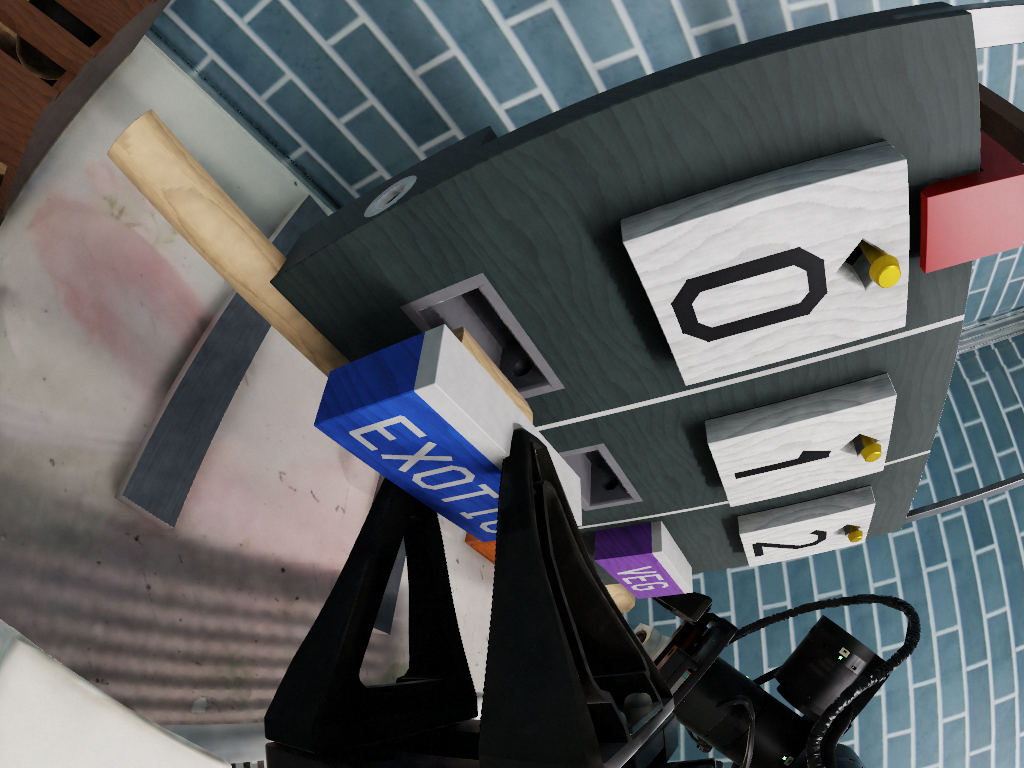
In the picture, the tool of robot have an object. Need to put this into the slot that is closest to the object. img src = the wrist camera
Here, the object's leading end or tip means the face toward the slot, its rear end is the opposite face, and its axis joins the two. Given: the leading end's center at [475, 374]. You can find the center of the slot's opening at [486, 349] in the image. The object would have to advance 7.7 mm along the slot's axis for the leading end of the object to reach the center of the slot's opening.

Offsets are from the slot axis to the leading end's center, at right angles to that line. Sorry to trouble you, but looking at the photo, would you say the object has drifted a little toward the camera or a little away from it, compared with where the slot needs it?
away

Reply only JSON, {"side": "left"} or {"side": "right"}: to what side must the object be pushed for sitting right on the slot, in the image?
{"side": "right"}

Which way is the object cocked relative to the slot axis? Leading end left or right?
Left

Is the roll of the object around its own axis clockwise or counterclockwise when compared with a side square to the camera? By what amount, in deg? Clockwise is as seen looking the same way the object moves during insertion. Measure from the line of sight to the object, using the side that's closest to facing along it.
35 degrees counterclockwise

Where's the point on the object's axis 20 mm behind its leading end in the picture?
[469, 432]

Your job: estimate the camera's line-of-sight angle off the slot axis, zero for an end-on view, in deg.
47

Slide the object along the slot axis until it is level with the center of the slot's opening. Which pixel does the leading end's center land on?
[479, 355]

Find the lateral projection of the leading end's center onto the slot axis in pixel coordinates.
[483, 368]

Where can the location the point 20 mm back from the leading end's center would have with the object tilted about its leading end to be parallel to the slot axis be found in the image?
[463, 430]
